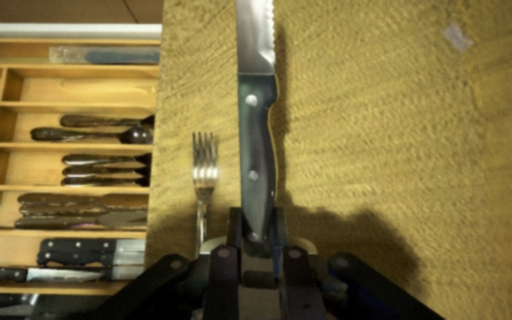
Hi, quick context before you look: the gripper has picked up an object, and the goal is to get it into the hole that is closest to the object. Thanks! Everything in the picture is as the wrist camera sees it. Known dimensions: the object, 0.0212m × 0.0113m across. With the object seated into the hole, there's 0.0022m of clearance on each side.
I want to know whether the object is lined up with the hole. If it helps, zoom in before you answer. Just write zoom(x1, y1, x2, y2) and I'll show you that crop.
zoom(150, 100, 370, 320)
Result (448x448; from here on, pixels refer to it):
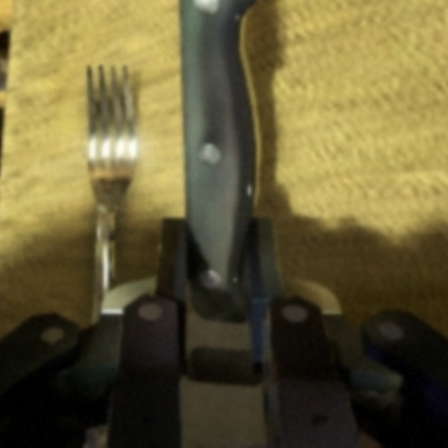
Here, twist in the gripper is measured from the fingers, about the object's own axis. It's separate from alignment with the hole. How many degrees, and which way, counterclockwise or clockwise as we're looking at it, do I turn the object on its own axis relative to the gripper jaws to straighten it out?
11 degrees counterclockwise
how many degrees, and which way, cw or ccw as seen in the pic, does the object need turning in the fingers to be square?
11° ccw
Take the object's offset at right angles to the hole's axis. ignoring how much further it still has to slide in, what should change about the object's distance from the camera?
make it farther
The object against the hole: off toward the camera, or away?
toward the camera
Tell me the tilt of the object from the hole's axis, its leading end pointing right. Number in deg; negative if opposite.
-1
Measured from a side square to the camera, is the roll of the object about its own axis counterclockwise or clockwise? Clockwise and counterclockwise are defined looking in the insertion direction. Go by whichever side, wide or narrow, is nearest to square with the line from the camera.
Clockwise
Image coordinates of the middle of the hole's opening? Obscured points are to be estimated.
[225, 365]
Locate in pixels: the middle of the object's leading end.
[226, 313]
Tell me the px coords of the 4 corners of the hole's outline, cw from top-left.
[191, 345], [265, 351], [263, 387], [182, 381]
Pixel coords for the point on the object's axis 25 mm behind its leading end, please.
[225, 243]
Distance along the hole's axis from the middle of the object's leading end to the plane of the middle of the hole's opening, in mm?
27.0 mm
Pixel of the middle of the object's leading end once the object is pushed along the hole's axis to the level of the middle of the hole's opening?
[228, 382]
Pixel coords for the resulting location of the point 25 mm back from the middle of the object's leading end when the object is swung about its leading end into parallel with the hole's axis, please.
[224, 243]
